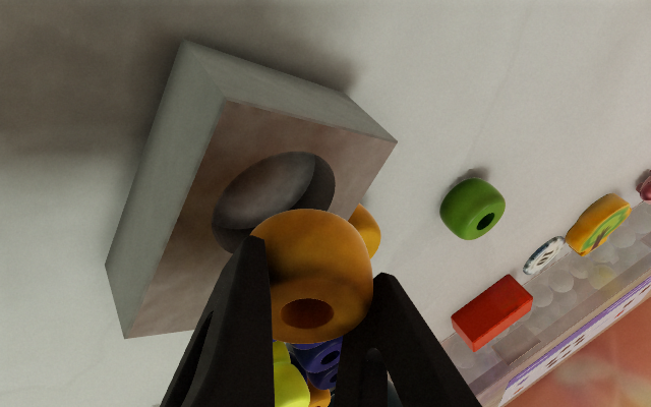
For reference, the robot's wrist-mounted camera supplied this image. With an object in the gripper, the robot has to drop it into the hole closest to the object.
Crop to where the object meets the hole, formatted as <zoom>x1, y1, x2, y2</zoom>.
<zoom>180, 120, 460, 400</zoom>
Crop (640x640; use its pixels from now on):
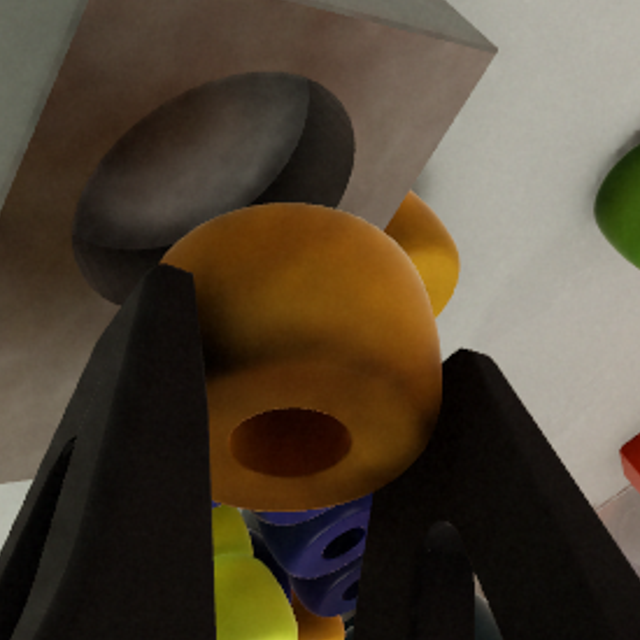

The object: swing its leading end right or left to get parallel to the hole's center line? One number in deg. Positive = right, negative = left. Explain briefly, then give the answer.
Leading end at (284, 286)
10 mm back along its center line: (287, 366)
If it were straight, that would be at (333, 358)
The difference has a component of 43.0 px left
At about 10.71 px/mm, that's 43.0 / 10.71 = 4.0 mm
Its back end leans asin(4.0 / 10) = 24° that way, so its leading end points right
Answer: -24

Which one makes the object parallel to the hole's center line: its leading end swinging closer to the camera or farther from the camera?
closer

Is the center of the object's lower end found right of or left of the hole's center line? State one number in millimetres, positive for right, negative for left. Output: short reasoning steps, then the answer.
Leading end at (284, 286), hole at (222, 200)
Gap along the axis ≈ 14.0 mm
Pushed straight in, it lands at (224, 198)
Its miss has a component of 3.7 px right
Scale that way ≈ 9.2 px/mm
Offset = 3.7 / 9.2 = 0.4 mm
Answer: 0.4
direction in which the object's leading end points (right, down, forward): [-0.06, -0.68, 0.73]
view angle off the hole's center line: 50°
